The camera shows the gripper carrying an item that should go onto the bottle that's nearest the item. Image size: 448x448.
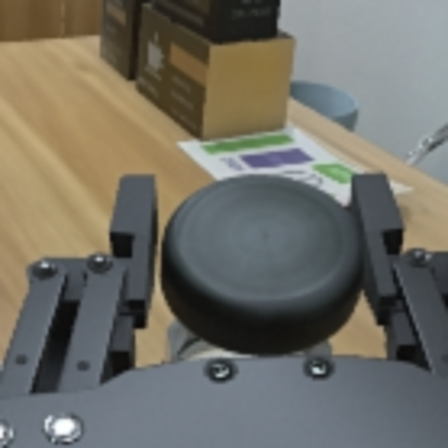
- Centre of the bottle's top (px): (250, 340)
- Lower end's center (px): (260, 277)
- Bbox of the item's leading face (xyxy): [159, 208, 360, 357]
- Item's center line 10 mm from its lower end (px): (264, 245)
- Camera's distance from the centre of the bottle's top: 19.3 cm
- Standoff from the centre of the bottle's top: 16 mm
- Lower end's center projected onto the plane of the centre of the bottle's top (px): (251, 339)

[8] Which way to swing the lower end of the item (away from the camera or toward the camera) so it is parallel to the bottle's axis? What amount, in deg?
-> Toward, 17°
